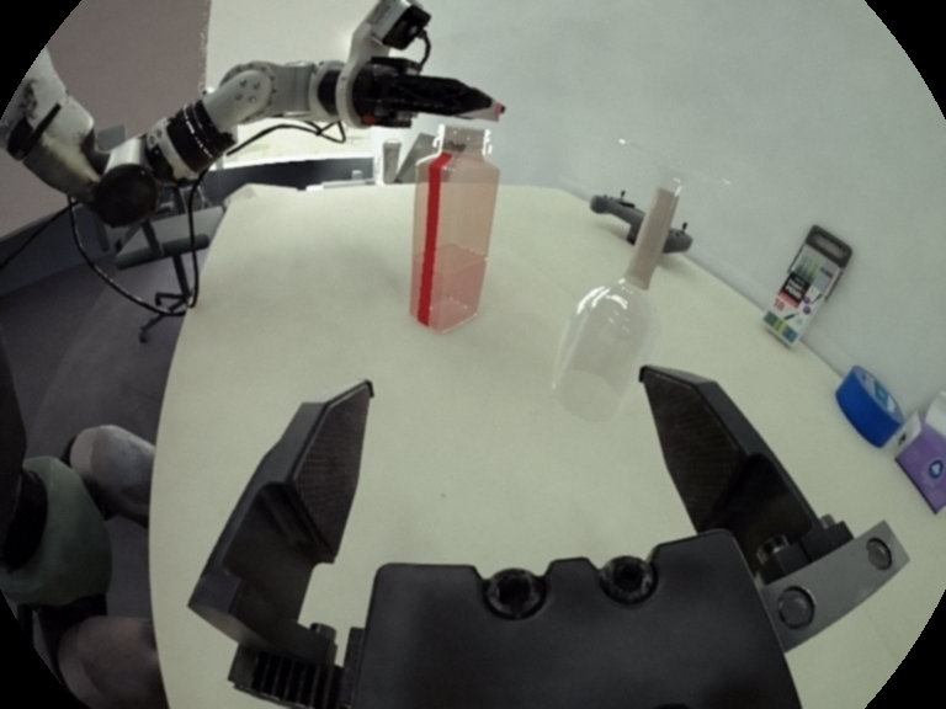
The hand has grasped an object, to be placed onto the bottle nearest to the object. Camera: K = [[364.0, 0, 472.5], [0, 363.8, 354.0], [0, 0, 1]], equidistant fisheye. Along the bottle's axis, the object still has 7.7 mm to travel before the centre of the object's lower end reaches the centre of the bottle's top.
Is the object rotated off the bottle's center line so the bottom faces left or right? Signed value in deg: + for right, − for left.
-1
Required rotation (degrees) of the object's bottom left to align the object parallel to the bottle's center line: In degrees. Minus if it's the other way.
-1
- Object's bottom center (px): (471, 117)
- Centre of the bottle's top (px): (465, 127)
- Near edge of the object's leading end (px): (472, 118)
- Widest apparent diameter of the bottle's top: 49 px
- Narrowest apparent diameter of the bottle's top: 2 px
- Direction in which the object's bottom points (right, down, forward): [-0.16, 0.78, 0.60]
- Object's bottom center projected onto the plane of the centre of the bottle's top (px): (470, 127)
